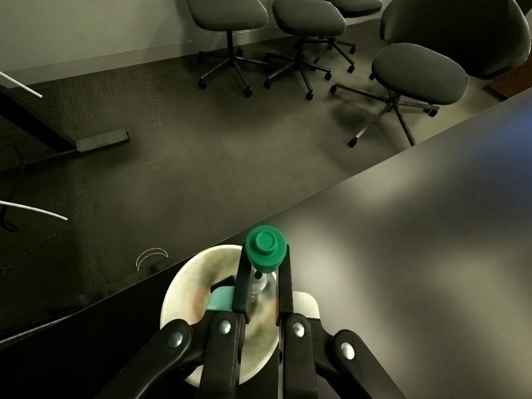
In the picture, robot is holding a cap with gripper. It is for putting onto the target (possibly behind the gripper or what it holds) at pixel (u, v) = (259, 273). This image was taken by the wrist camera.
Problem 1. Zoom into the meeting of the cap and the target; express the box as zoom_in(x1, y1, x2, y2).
zoom_in(210, 210, 310, 310)
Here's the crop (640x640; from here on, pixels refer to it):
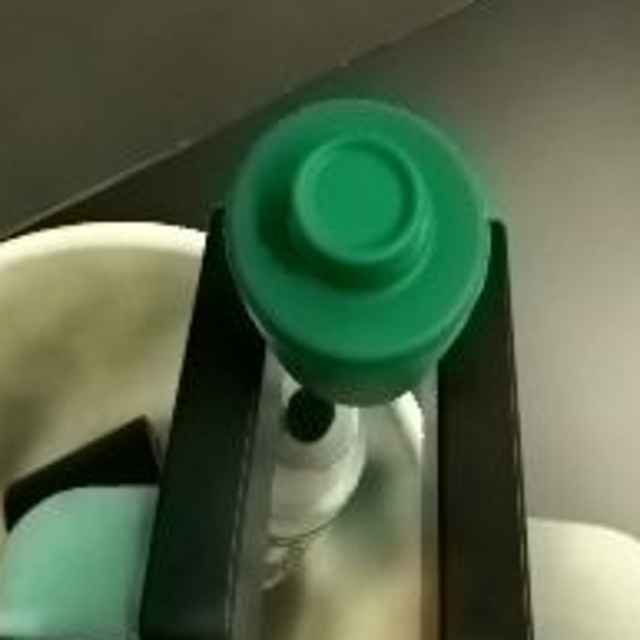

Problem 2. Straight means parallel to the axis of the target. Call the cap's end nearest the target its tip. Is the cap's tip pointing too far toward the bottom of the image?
Yes

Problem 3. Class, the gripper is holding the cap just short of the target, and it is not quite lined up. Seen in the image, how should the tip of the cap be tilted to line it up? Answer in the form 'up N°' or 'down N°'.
up 7.4°

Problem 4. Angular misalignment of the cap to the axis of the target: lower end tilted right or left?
right

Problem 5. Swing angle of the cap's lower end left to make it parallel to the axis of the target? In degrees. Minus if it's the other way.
4.4

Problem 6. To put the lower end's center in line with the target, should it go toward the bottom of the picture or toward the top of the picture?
down

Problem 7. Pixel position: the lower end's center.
(354, 306)

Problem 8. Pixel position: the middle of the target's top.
(314, 406)

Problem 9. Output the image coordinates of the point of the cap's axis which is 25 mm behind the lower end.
(356, 203)

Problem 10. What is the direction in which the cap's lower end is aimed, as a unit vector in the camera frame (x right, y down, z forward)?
[-0.01, 0.55, 0.83]

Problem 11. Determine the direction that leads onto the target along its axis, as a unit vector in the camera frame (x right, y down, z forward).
[-0.08, 0.44, 0.90]

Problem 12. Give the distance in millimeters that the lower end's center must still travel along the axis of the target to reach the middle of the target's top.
Can't tell exactly when looking along the axis: roughly 21 to 35 mm. A side view would settle it.

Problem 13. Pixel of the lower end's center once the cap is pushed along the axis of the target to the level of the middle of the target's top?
(334, 342)

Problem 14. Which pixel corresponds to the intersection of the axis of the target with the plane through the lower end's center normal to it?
(329, 384)
